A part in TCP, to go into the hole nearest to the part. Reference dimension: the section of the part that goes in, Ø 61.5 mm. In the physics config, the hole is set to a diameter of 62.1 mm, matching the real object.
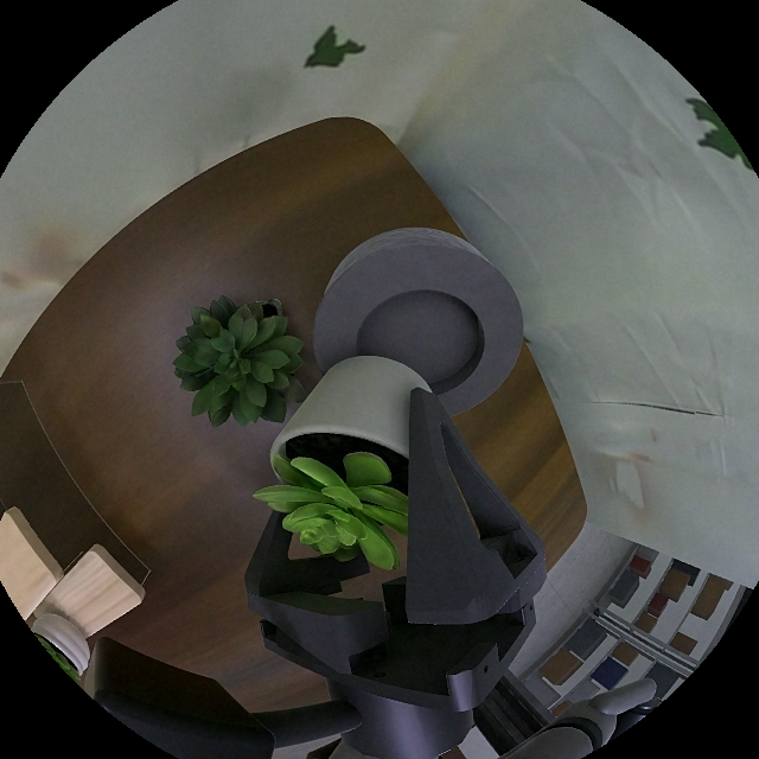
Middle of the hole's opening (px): (421, 350)
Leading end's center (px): (376, 403)
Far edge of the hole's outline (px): (421, 398)
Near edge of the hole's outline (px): (420, 289)
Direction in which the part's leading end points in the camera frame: [0.19, -0.61, 0.77]
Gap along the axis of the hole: 8 mm
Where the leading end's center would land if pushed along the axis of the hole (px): (377, 392)

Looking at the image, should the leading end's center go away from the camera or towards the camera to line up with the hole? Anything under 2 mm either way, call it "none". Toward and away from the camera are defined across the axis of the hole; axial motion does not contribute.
Towards

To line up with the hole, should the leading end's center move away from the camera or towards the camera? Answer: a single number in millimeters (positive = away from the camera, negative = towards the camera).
-25

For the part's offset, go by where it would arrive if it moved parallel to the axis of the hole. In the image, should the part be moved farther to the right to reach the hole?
Yes

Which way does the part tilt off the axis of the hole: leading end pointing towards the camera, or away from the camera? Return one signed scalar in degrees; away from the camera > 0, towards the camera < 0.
+3

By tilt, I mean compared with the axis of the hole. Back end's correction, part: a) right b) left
a

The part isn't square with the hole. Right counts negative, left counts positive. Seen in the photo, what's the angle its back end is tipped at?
10°
